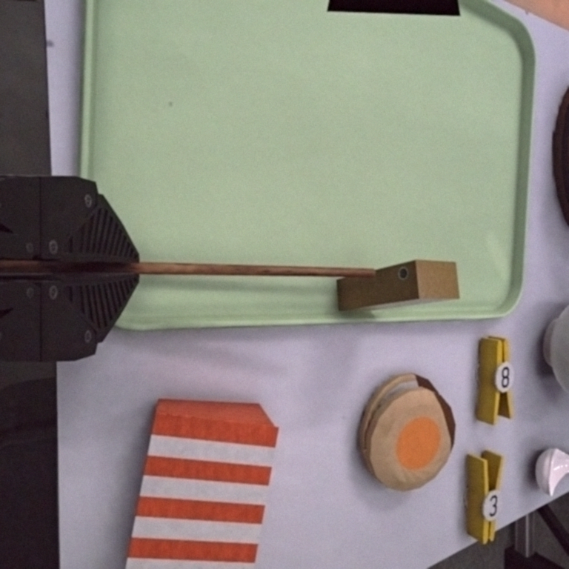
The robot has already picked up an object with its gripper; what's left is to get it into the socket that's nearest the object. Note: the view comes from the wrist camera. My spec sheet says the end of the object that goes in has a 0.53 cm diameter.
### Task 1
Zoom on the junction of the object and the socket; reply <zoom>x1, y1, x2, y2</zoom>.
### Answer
<zoom>320, 220, 420, 320</zoom>
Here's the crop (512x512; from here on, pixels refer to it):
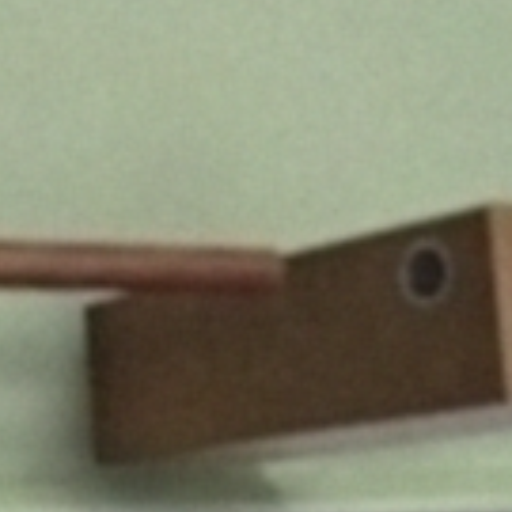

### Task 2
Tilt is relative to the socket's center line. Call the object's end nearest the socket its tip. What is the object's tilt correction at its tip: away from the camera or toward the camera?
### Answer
The tip needs 13° away from the camera.

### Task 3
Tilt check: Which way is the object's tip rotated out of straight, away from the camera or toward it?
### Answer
The tip is rotated 13° toward the camera.

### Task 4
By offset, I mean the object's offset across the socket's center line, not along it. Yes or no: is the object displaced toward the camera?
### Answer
No

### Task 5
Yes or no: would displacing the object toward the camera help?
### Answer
Yes

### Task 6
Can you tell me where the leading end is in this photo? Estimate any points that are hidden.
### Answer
(275, 270)

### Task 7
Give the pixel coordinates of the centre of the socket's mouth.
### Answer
(426, 272)

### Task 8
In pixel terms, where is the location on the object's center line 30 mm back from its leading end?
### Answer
(27, 265)

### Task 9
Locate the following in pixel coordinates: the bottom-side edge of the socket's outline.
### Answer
(424, 300)

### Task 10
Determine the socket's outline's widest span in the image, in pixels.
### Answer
55 px

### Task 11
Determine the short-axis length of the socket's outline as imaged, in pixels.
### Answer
41 px

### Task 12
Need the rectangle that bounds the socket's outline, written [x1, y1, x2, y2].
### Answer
[405, 245, 446, 300]

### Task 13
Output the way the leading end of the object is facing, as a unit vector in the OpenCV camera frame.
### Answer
[0.95, 0.01, 0.30]

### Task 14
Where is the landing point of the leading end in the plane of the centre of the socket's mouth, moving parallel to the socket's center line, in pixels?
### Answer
(372, 274)

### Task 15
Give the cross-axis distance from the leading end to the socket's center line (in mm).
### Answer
8.2 mm
